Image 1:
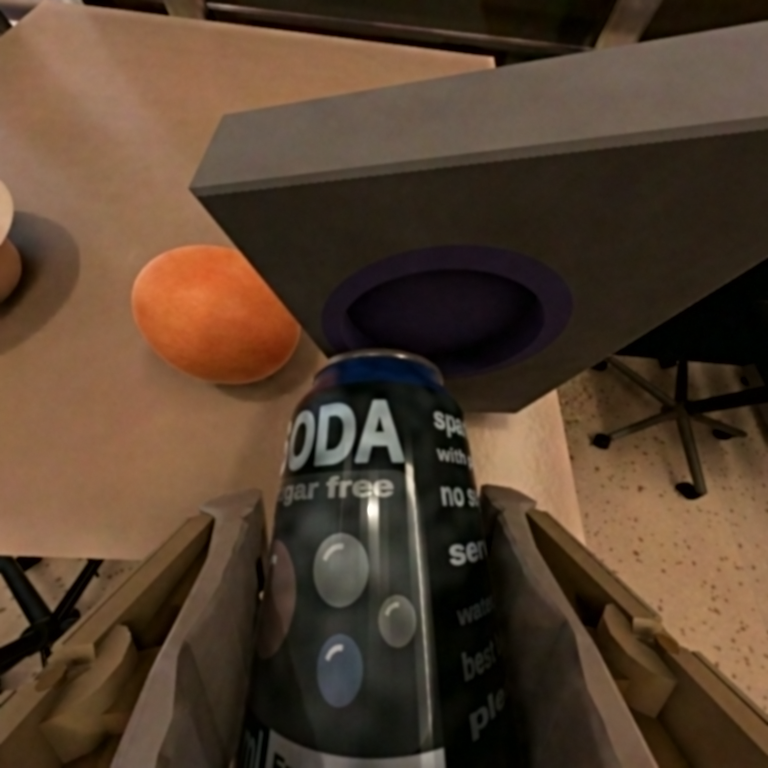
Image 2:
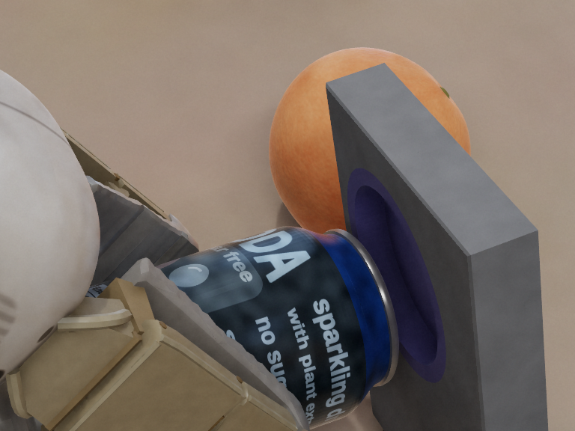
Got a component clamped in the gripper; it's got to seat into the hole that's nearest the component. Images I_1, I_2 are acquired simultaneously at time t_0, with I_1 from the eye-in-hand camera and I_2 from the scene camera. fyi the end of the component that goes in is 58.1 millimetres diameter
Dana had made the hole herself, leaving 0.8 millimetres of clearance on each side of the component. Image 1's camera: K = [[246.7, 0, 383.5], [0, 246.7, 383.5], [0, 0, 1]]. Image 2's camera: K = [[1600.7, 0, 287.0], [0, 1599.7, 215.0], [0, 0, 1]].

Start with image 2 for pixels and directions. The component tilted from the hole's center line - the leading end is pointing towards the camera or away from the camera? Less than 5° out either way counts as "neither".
away
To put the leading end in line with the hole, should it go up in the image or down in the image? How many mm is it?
up, 5.3 mm
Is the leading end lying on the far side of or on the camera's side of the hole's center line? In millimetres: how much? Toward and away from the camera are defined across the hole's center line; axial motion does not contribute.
far side, 35.2 mm
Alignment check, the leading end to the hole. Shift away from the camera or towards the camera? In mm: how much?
towards, 35.2 mm
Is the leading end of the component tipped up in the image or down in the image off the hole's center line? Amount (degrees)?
down, 2°
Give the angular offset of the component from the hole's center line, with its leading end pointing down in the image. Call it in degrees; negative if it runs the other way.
2
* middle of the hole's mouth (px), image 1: [434, 340]
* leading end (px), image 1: [378, 384]
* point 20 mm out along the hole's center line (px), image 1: [435, 401]
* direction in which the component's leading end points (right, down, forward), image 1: [-0.01, -0.88, 0.47]
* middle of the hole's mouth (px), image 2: [394, 275]
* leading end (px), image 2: [358, 306]
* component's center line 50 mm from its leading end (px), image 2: [223, 350]
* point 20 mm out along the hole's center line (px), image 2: [336, 297]
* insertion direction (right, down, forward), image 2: [0.92, -0.33, 0.22]
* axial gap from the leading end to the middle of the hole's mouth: 5.5 mm
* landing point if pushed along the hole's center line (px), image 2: [373, 300]
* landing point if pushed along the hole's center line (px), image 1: [378, 373]
